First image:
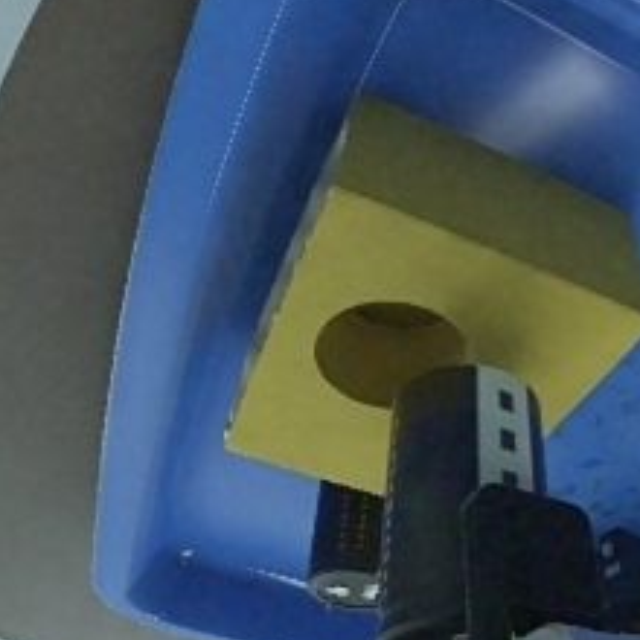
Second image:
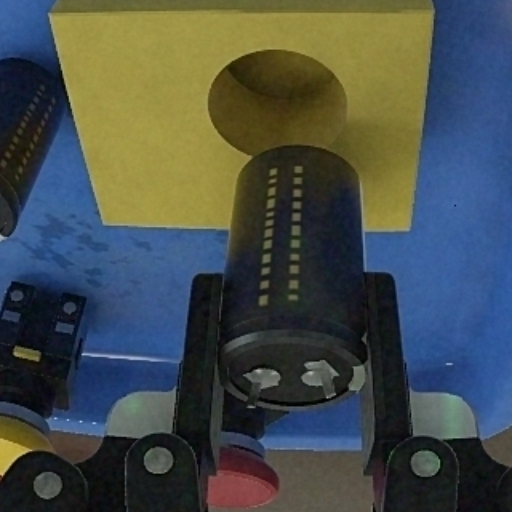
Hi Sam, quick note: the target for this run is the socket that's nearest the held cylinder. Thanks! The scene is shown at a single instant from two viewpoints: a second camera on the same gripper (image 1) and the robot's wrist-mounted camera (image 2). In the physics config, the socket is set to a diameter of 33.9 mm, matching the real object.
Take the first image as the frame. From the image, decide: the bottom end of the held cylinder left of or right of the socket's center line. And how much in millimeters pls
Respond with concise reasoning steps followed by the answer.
Leading end at (466, 411), socket at (392, 359)
Gap along the axis ≈ 12.3 mm
Pushed straight in, it lands at (466, 367)
Its miss has a component of 74.8 px right
Scale that way ≈ 4.66 px/mm
Offset = 74.8 / 4.66 = 16.1 mm
So: right, 16.1 mm
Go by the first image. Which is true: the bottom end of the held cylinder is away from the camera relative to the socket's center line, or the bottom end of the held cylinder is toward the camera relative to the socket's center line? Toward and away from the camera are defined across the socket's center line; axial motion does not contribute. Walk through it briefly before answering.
The first image: leading end at (466, 411), socket at (392, 359)
The second image: leading end at (298, 189), socket at (277, 108)
Let g be the gap along the axis, d the offset away from the first image's camera, and s the offset to the right in the first image
s ≈ 16.0 mm
In the first image it looks 8.9 mm out along the axis: 0.74 g + 0.67 d - 0.05 s = 8.9
In the second image it looks 6.9 mm across the axis (right is positive): -0.88 d + 0.48 s = 6.9
Solving: g = 12.3 mm, d = 0.9 mm
So: away
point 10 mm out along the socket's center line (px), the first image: (388, 395)
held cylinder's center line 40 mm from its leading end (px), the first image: (467, 590)
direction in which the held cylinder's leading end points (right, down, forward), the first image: [-0.03, -0.72, 0.69]
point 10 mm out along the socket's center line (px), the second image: (274, 135)
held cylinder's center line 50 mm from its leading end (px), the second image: (291, 368)
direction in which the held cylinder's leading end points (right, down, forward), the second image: [0.05, -0.59, 0.81]
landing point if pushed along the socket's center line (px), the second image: (300, 156)
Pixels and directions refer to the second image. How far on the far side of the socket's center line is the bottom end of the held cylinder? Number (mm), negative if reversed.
14.7
